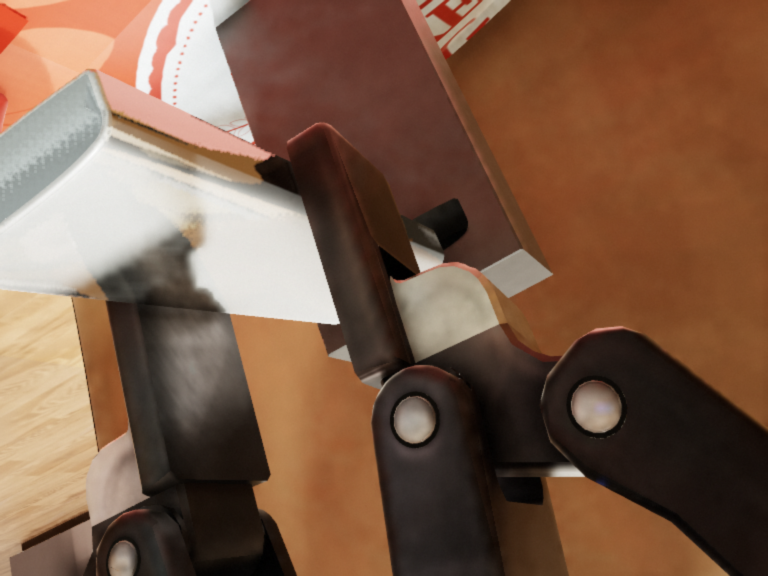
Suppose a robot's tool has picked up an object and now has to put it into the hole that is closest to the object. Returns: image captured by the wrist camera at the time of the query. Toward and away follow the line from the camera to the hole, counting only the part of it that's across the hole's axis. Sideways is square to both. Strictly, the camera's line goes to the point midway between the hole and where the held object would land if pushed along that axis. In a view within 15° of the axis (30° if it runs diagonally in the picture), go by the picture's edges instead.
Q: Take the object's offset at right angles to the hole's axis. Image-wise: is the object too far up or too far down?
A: Too far down

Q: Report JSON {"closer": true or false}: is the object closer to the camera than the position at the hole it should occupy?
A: {"closer": true}

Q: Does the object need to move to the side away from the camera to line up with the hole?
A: Yes

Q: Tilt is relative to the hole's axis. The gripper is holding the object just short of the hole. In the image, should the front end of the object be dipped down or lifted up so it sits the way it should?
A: down

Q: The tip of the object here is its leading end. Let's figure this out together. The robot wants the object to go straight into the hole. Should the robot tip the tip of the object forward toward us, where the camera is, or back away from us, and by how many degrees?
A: Forward toward us, 6 degrees.

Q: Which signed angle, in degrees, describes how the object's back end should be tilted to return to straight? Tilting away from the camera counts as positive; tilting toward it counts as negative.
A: +6°
